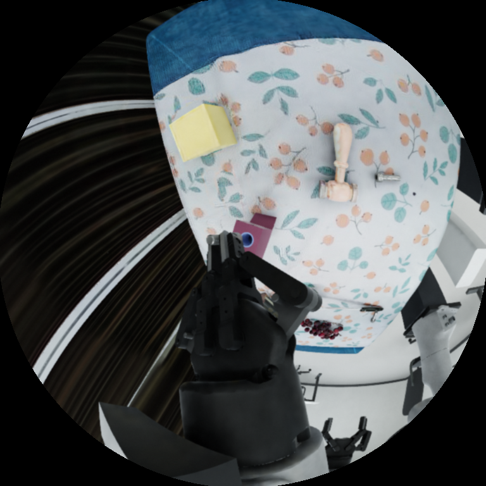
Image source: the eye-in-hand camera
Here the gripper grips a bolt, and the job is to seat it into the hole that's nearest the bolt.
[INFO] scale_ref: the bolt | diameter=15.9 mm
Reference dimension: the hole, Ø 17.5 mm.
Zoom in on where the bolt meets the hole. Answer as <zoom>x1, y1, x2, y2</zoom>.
<zoom>180, 200, 280, 300</zoom>
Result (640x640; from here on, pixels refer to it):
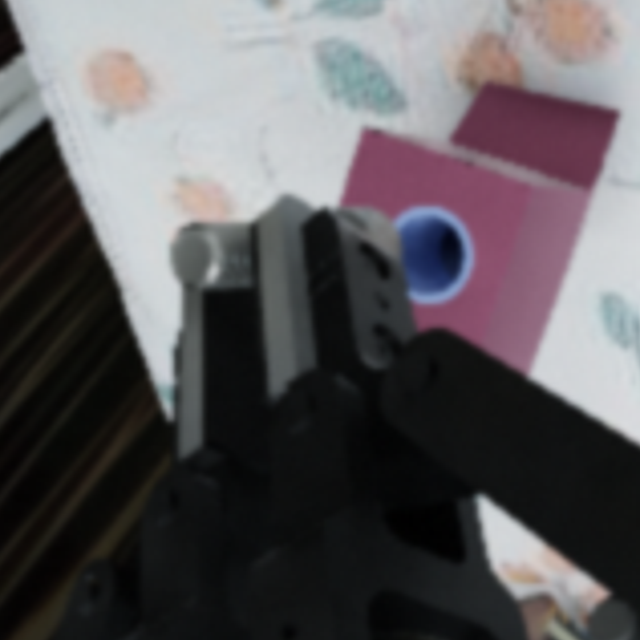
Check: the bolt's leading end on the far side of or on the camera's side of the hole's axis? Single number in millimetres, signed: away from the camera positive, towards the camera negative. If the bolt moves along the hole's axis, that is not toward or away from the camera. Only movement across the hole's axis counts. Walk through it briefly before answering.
Leading end at (366, 251), hole at (427, 255)
Gap along the axis ≈ 42.7 mm
Pushed straight in, it lands at (451, 246)
Its miss has a component of 24.6 px towards the camera
Scale that way ≈ 4.26 px/mm
Offset = 24.6 / 4.26 = 5.8 mm
So: -5.8
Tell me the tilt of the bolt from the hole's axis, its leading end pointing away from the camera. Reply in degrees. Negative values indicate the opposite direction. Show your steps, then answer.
If it were straight, the bolt would be seen about 25° from end-on
It's seen about 30° from end-on
Its tail end leans 30 - 25 = 5° away from the camera, so its leading end points towards the camera
So: -5
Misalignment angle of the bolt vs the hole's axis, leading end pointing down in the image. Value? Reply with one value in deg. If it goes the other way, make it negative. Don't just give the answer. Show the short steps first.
Leading end at (366, 251)
30 mm back along its center line: (270, 254)
If it were straight, that would be at (284, 257)
The difference has a component of 4.2 px up in the image
At about 6.39 px/mm, that's 4.2 / 6.39 = 0.7 mm
Its tail end leans asin(0.7 / 30) = 1° that way, so its leading end points down in the image
So: 1
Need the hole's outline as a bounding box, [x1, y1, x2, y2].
[390, 215, 464, 295]
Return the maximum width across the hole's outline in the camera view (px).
80
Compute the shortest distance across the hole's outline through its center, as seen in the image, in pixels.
74
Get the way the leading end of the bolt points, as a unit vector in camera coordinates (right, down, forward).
[0.48, -0.03, 0.88]
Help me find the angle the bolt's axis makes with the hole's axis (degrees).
5
